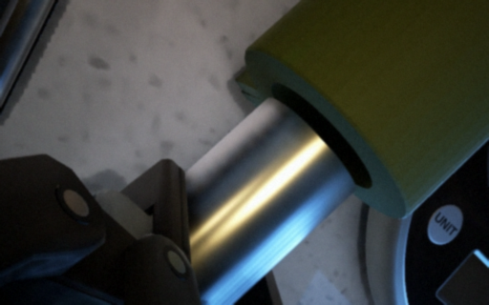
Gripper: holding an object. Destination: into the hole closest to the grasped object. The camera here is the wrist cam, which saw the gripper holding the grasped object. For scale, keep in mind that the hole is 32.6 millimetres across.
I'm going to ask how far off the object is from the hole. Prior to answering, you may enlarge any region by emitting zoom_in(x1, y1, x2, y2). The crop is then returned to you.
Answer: zoom_in(160, 5, 460, 305)
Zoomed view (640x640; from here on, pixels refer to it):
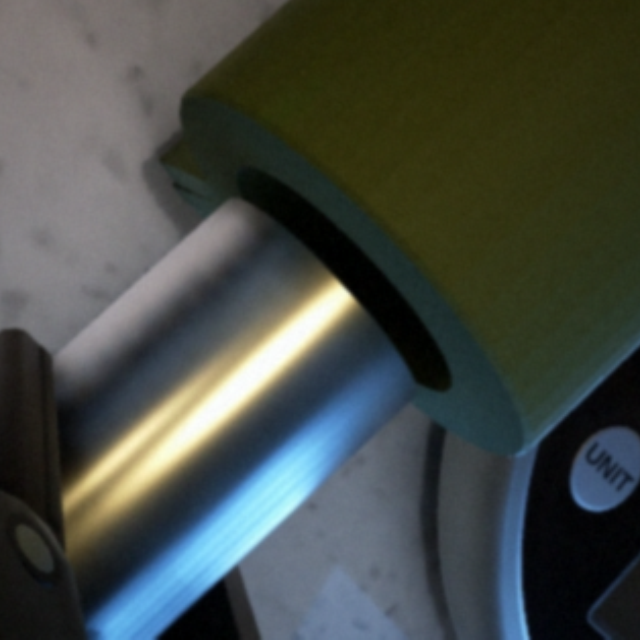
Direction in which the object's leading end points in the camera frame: [0.74, -0.67, 0.07]
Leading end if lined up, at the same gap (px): (328, 290)
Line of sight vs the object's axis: 80°
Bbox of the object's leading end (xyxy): [228, 196, 418, 397]
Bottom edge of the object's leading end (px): (413, 397)

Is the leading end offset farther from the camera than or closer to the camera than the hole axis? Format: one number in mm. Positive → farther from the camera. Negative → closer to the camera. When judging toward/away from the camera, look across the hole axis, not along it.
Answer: 7

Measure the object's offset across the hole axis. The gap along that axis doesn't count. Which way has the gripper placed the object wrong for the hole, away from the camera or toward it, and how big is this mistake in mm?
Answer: Away from the camera, 7 mm.
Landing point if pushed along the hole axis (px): (329, 289)
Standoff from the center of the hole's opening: 2 mm
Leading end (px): (319, 298)
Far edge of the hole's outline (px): (318, 300)
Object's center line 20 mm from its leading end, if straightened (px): (191, 416)
